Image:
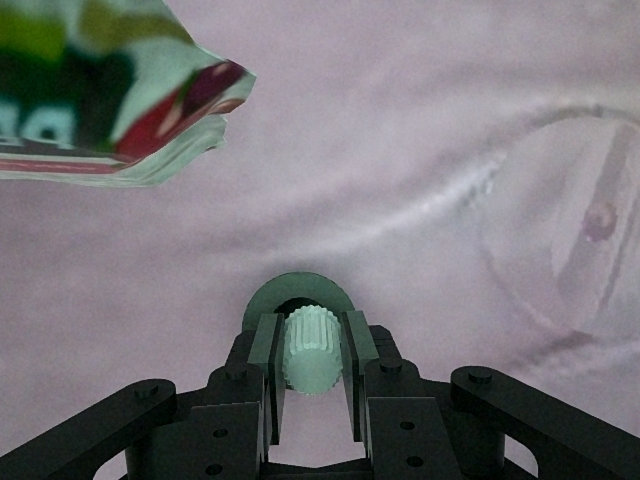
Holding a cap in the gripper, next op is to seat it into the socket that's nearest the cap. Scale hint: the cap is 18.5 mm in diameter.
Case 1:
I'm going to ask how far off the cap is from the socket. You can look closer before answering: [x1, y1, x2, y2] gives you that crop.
[180, 240, 360, 420]
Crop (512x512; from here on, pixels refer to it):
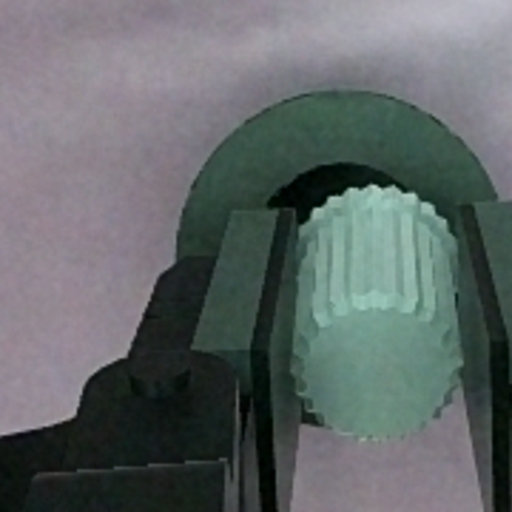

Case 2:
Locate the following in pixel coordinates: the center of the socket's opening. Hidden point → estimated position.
(342, 257)

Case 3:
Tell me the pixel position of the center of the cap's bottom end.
(375, 261)

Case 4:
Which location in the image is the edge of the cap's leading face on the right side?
(459, 261)

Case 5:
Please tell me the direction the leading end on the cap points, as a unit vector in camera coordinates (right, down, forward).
[-0.02, -0.28, 0.96]

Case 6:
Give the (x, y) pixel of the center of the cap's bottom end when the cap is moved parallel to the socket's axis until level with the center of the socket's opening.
(374, 257)

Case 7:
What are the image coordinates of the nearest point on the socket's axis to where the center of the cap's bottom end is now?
(341, 260)

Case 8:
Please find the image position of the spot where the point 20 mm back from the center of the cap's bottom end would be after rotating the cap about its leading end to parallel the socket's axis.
(376, 275)

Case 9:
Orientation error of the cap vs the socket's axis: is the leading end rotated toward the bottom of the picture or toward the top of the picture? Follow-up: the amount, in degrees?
up, 22.8°

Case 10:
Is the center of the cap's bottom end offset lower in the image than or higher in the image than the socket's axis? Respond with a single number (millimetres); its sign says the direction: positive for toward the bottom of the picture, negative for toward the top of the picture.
0.1
